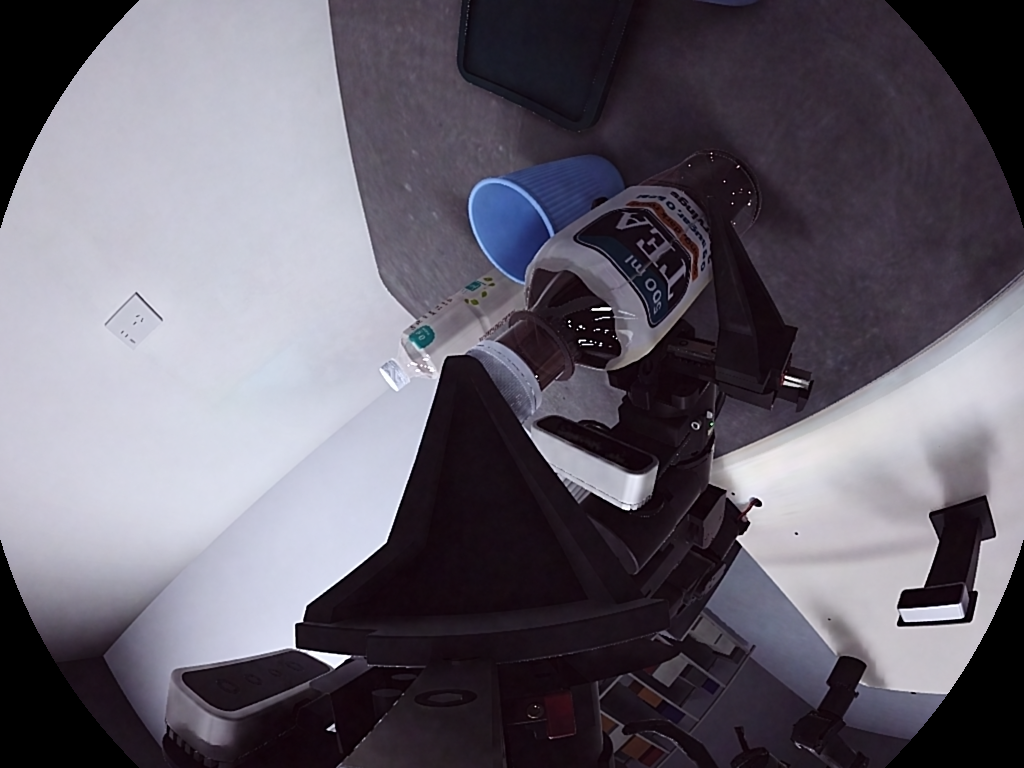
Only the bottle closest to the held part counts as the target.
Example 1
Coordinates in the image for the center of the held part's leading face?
(508, 375)
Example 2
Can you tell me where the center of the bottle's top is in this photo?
(513, 370)
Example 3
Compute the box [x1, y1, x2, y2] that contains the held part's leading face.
[476, 339, 542, 409]
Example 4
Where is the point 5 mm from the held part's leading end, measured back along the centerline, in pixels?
(498, 384)
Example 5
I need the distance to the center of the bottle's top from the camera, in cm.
12.7 cm
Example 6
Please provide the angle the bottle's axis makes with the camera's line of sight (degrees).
67°
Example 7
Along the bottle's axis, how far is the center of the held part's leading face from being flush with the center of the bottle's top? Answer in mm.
3 mm
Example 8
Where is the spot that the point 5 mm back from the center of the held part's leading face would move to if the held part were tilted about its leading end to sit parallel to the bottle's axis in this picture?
(497, 384)
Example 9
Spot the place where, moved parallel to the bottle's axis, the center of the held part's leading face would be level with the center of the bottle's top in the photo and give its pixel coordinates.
(513, 370)
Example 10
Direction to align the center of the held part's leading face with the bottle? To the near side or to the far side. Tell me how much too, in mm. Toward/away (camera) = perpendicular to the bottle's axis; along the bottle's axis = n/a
0 mm
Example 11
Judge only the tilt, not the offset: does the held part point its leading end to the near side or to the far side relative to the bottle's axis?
far side
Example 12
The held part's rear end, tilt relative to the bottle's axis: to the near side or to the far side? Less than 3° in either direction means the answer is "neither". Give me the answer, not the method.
near side
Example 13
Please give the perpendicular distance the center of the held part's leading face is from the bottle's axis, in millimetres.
0 mm
